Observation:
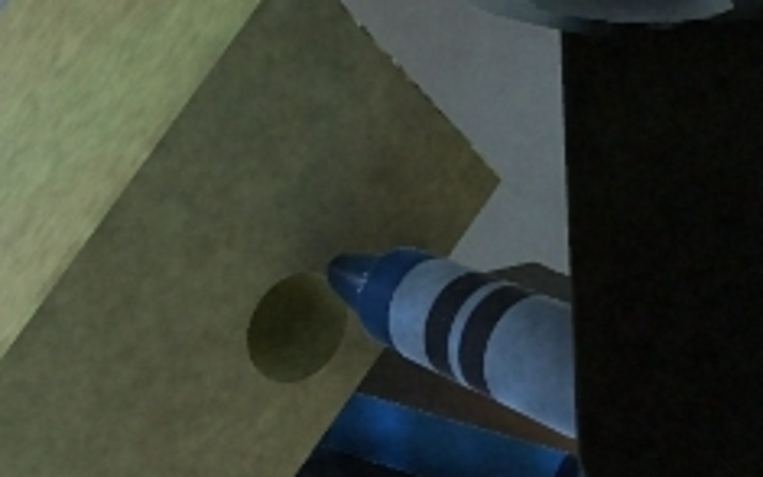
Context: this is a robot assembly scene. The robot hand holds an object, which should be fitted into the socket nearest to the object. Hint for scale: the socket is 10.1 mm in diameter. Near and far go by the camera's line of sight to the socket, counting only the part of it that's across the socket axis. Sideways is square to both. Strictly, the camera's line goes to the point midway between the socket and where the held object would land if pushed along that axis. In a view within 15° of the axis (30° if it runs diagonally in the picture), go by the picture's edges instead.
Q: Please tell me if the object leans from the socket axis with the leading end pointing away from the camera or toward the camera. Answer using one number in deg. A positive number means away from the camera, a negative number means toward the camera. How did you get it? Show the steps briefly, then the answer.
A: Leading end at (336, 269)
20 mm back along its center line: (492, 336)
If it were straight, that would be at (490, 353)
The difference has a component of 5.8 px toward the camera
At about 9.4 px/mm, that's 5.8 / 9.4 = 0.6 mm
Its tail end leans asin(0.6 / 20) = 2° that way, so its leading end points away from the camera
So: 2

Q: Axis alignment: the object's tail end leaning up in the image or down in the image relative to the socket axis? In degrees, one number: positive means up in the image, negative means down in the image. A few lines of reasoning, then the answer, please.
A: Leading end at (336, 269)
20 mm back along its center line: (492, 336)
If it were straight, that would be at (490, 353)
The difference has a component of 15.9 px up in the image
At about 13.78 px/mm, that's 15.9 / 13.78 = 1.2 mm
Its tail end leans asin(1.2 / 20) = 3° that way, so its leading end points down in the image
So: 3

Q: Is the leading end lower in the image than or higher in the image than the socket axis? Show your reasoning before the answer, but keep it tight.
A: Leading end at (336, 269), socket at (298, 328)
Gap along the axis ≈ 1.5 mm
Pushed straight in, it lands at (326, 264)
Its miss has a component of 69.6 px up in the image
Scale that way ≈ 11.73 px/mm
Offset = 69.6 / 11.73 = 5.9 mm
So: Higher

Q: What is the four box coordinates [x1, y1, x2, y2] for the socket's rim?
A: [247, 272, 347, 383]

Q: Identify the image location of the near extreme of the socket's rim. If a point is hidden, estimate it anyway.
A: (256, 305)

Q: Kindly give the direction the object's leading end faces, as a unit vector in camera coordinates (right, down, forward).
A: [-0.61, -0.30, 0.74]
